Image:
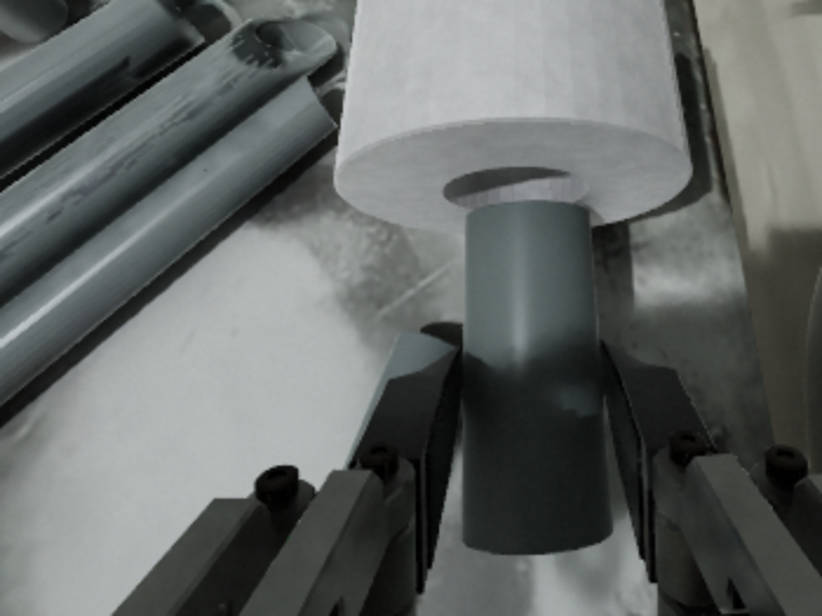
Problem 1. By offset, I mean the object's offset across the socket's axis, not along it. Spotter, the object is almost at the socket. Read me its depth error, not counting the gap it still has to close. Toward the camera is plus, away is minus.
-15.8 mm
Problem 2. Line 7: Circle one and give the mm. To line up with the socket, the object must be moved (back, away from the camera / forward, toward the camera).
Forward, toward the camera, 15.8 mm
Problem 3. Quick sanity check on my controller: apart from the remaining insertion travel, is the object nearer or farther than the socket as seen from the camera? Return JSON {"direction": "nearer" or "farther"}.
{"direction": "farther"}
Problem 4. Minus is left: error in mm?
2.8 mm
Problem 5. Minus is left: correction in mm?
-2.8 mm
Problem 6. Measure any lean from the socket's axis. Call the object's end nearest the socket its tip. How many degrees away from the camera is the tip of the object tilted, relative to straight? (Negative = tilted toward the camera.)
-3.4°
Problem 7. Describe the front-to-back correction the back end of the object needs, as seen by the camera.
Leaning toward the camera
